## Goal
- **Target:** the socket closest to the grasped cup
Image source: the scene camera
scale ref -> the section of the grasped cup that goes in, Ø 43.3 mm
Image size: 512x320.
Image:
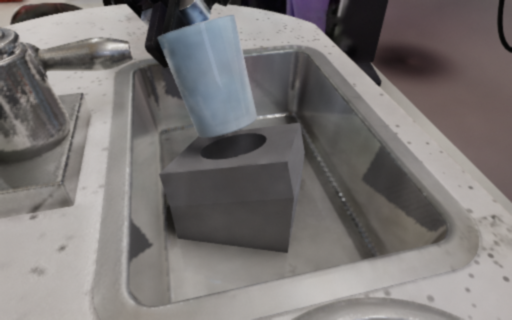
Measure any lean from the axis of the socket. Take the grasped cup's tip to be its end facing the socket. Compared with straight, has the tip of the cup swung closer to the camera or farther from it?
closer
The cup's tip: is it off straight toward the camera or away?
Toward, by 2°.
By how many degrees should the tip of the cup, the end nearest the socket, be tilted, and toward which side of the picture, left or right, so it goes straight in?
4° to the left
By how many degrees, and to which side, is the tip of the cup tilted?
4° to the right
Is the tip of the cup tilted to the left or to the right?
The tip is tilted to the right.
